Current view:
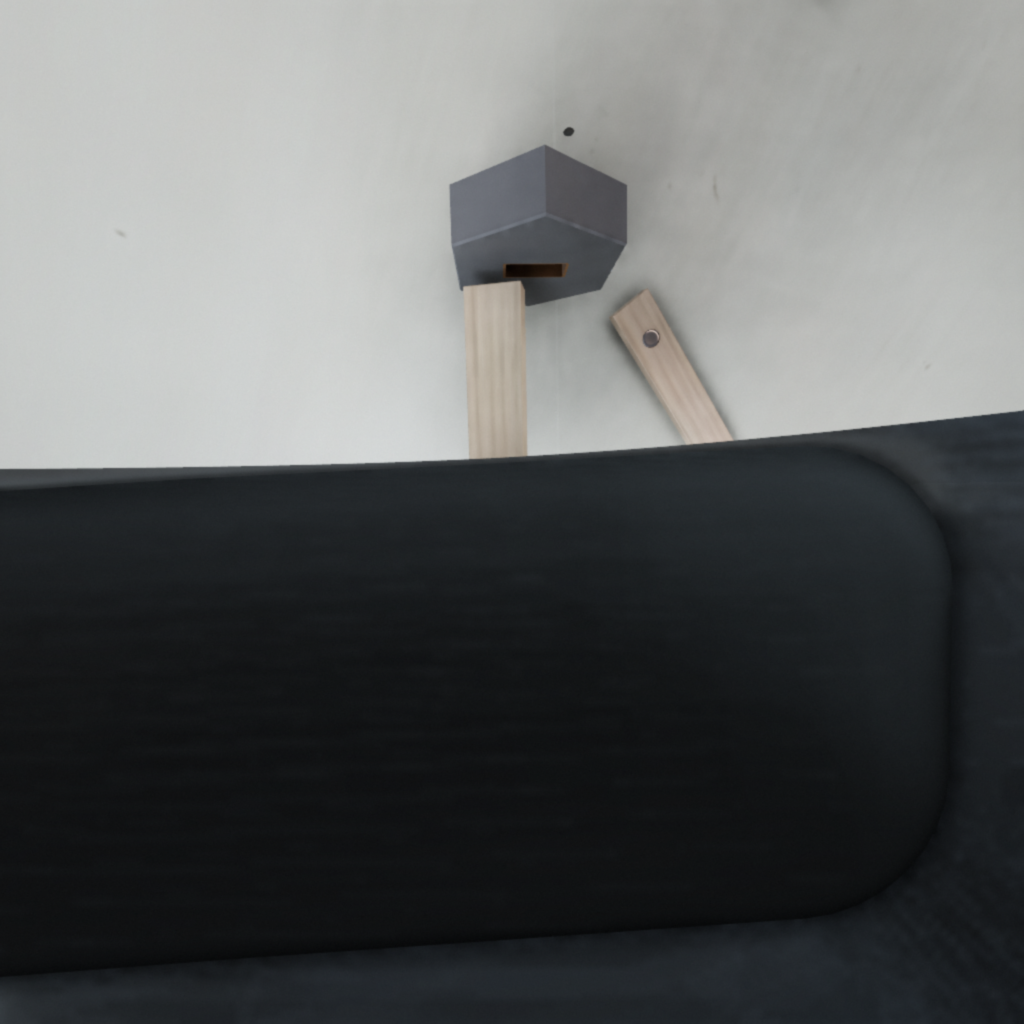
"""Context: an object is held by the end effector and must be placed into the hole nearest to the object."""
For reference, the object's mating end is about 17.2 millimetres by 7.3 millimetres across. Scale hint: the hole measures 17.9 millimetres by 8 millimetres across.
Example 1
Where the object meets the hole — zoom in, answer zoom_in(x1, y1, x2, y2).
zoom_in(320, 150, 680, 510)
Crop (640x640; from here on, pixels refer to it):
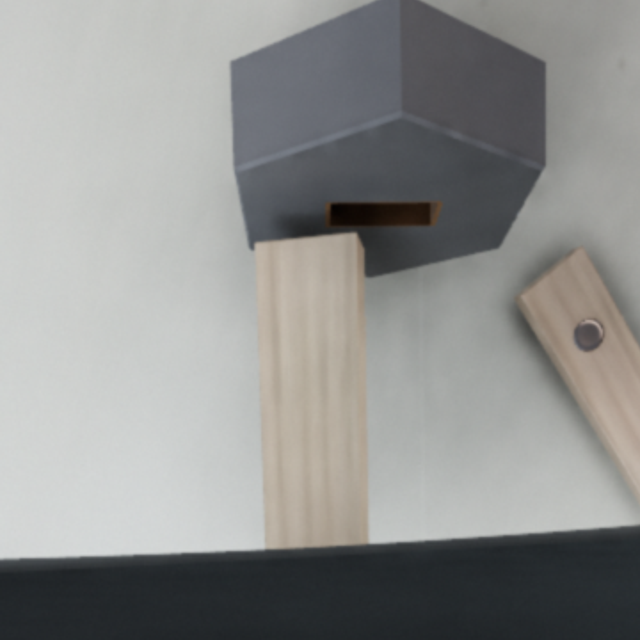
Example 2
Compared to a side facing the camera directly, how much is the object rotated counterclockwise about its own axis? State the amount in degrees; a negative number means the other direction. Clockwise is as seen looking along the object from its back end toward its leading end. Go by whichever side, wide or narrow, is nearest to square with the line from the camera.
+13
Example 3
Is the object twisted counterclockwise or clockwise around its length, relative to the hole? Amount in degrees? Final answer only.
counterclockwise, 14°
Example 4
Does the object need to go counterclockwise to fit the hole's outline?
No
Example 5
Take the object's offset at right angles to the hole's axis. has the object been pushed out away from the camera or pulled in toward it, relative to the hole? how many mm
pulled in toward the camera, 4.3 mm
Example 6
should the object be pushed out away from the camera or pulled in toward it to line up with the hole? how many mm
pushed out away from the camera, 4.3 mm
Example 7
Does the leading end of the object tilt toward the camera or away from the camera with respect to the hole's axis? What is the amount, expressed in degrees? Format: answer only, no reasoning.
toward, 3°
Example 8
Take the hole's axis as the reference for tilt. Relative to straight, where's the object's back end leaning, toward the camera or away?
It's leaning away from the camera.
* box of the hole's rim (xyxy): [329, 202, 438, 225]
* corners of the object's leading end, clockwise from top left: x=253, y=241, x=356, y=230, x=364, y=247, x=267, y=257
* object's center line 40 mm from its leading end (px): x=317, y=489
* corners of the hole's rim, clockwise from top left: x=330, y=203, x=438, y=202, x=430, y=225, x=329, y=225
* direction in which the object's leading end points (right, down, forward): [-0.02, -0.99, -0.14]
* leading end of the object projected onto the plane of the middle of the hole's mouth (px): x=308, y=204
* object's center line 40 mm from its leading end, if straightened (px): x=316, y=488
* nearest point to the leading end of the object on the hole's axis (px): x=383, y=253
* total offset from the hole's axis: 13.1 mm
